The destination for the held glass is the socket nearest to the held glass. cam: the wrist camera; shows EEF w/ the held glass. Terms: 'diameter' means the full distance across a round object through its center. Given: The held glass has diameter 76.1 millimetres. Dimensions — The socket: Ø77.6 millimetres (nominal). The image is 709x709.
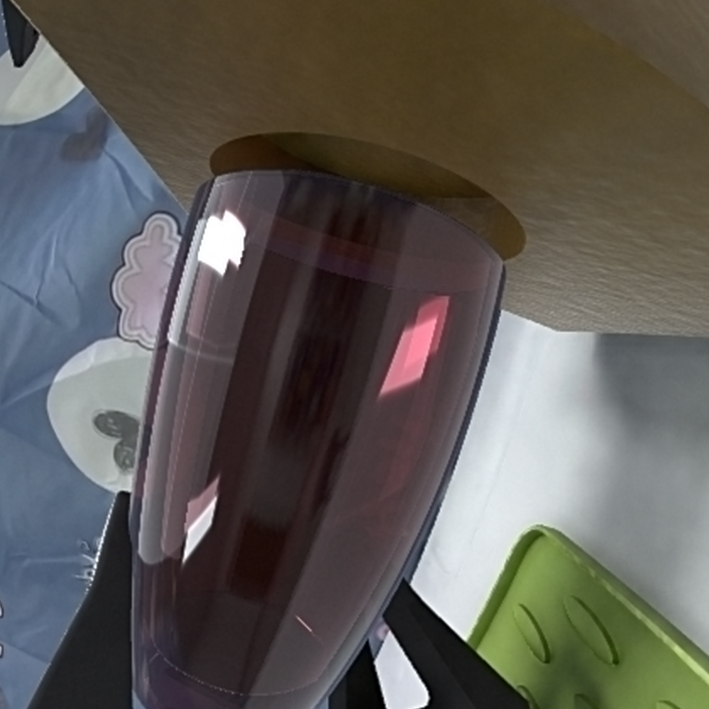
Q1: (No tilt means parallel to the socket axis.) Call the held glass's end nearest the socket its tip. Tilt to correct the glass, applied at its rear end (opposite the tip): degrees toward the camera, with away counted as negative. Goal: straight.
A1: -4°

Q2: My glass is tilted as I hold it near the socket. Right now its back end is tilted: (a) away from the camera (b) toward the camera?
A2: b

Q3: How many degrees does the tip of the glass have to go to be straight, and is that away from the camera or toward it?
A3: 4°, toward the camera

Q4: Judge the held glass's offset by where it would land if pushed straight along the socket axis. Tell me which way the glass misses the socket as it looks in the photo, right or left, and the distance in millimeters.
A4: Left, 2 millimeters
